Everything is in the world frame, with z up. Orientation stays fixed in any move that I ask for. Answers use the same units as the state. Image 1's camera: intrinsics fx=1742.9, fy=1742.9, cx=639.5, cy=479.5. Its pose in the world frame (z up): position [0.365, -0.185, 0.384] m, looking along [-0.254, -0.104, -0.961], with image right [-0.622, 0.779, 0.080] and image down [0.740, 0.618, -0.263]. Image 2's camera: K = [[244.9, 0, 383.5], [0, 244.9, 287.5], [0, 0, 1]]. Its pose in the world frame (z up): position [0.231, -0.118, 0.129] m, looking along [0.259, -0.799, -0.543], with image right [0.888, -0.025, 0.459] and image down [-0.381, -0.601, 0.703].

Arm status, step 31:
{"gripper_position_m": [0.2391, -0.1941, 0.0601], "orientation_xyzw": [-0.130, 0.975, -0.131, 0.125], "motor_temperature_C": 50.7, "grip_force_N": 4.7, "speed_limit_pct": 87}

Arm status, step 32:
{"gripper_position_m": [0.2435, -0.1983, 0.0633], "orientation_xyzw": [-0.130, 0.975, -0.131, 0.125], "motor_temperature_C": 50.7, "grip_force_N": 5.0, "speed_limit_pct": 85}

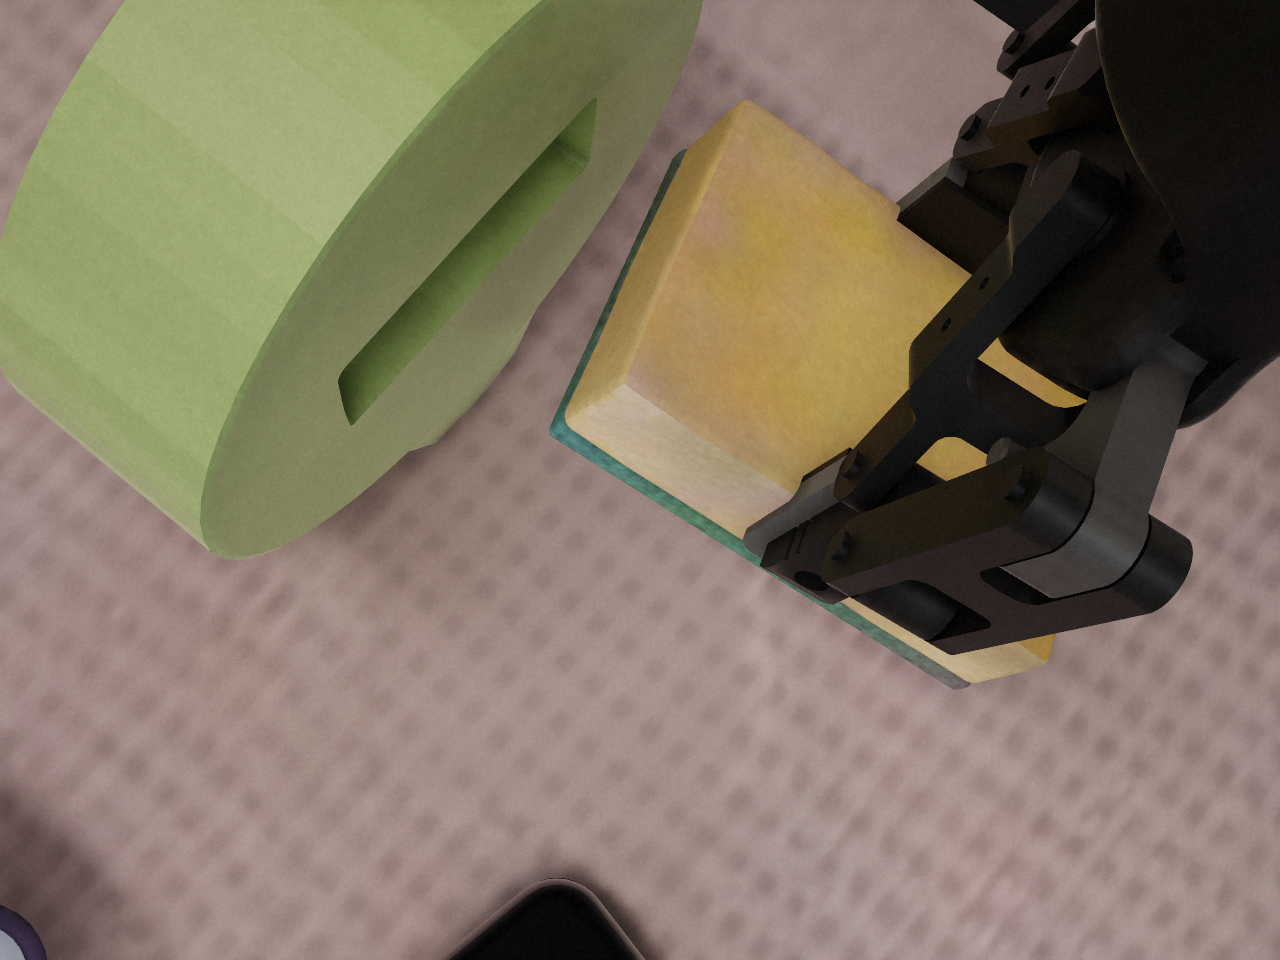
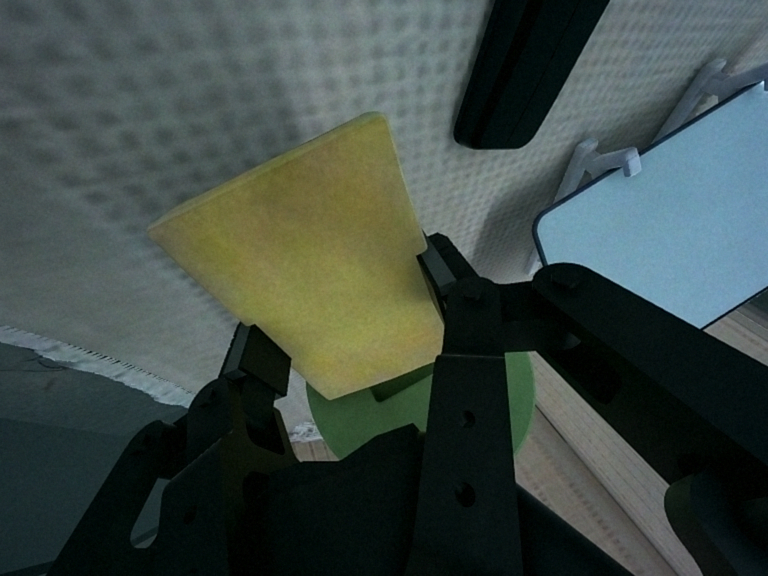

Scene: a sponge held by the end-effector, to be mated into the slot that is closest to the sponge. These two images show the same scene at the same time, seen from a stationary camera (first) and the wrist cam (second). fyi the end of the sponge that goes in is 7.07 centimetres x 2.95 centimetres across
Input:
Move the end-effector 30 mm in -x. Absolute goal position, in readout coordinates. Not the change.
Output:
[0.2135, -0.1983, 0.0633]
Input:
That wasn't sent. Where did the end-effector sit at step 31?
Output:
[0.2391, -0.1941, 0.0601]
